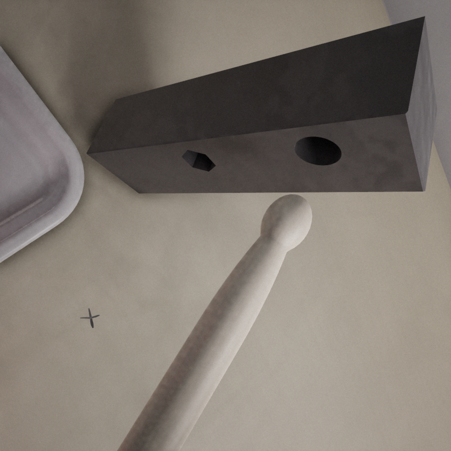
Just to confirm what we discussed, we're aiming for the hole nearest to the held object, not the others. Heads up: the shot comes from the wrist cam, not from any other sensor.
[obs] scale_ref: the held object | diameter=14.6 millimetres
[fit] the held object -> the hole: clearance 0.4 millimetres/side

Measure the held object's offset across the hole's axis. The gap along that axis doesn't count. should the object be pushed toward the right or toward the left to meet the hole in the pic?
toward the right
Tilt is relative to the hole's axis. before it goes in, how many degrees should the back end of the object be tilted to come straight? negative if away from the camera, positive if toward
+4°
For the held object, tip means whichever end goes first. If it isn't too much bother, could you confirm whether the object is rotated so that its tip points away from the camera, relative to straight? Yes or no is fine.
No
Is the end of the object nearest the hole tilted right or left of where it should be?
right
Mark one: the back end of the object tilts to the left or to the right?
left
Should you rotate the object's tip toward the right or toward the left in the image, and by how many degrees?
Toward the left, 14°
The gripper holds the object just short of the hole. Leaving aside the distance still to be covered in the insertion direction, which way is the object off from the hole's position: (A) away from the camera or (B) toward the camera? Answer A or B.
A
